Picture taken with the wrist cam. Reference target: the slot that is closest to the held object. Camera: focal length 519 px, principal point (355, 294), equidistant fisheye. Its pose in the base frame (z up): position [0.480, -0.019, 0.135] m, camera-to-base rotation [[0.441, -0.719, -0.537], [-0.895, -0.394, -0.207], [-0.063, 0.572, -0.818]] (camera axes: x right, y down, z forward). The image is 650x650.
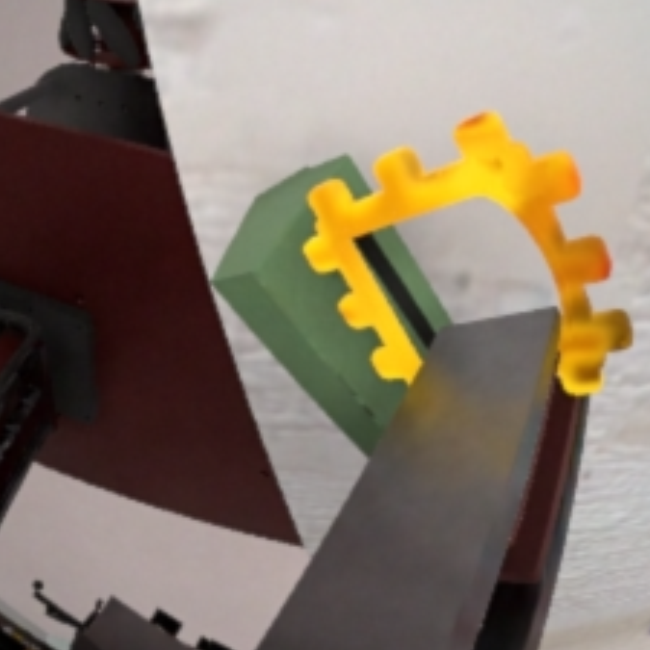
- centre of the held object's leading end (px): (346, 313)
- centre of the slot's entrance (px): (404, 299)
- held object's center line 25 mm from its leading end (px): (449, 290)
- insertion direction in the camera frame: [-0.76, 0.12, 0.64]
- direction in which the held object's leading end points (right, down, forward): [-0.75, 0.19, 0.64]
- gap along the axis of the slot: 8.7 mm
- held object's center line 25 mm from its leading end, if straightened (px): (451, 299)
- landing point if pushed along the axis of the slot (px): (316, 317)
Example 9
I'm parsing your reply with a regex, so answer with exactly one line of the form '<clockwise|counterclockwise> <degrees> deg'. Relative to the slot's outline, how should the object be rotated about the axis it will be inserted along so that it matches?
counterclockwise 9.0 deg
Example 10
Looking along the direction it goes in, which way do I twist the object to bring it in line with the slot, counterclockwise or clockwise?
Twist it 9.0° counterclockwise.
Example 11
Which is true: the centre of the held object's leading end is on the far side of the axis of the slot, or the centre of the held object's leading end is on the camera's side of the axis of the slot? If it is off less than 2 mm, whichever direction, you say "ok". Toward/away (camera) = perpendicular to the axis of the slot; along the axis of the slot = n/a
camera's side
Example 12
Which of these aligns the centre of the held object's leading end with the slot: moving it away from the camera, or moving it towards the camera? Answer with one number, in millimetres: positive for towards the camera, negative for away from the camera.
-34.0
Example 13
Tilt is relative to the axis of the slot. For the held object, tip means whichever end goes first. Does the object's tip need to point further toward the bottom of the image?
No
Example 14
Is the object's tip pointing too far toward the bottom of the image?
Yes
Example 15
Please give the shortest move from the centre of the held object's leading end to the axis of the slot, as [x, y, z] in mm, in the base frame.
[-1.9, -23.3, -24.8]
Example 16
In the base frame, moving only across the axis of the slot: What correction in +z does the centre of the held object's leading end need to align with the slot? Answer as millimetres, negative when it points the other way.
-24.8
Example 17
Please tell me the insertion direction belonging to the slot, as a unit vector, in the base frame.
[-0.77, 0.50, -0.41]
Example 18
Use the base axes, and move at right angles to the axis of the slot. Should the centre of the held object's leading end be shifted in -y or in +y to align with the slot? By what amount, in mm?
-y, 23.3 mm
